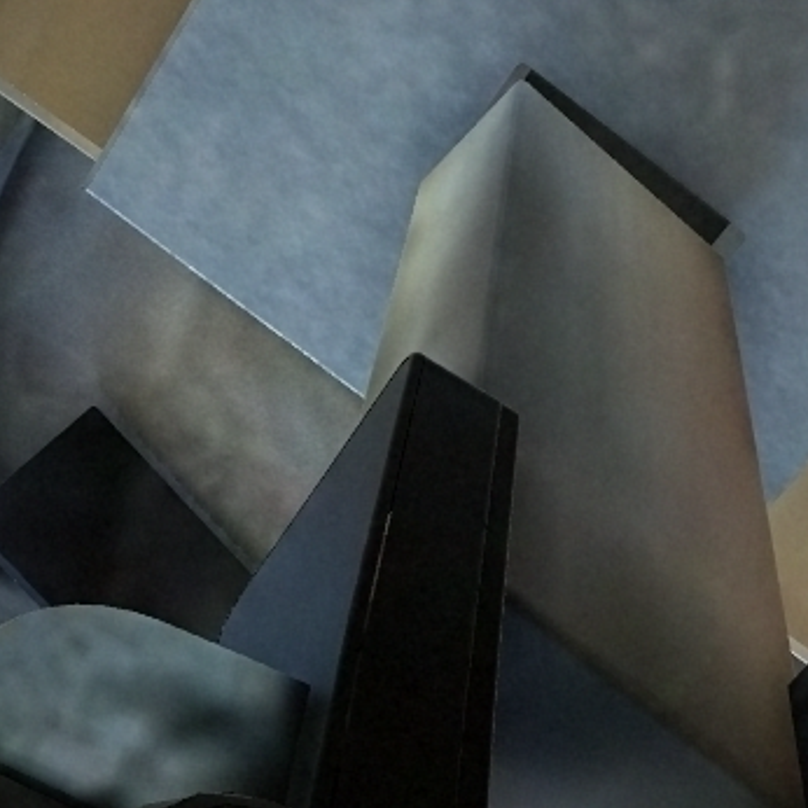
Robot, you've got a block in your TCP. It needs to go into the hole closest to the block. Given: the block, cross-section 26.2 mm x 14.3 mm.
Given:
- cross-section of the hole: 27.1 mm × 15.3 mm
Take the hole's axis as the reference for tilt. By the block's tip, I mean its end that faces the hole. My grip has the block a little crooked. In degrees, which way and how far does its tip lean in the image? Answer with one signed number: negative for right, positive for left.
11°
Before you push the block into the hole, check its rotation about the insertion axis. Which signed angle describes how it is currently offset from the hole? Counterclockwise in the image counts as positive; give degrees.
-8°
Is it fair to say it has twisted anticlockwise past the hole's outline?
No
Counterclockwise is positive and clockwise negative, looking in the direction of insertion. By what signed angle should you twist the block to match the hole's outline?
+8°
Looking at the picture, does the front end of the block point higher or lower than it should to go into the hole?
higher
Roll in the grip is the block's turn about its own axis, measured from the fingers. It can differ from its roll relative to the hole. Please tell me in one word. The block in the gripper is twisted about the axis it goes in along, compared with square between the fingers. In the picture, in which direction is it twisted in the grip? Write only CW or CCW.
CW
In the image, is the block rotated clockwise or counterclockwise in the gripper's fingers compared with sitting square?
clockwise
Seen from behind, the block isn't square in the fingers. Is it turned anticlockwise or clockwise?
clockwise
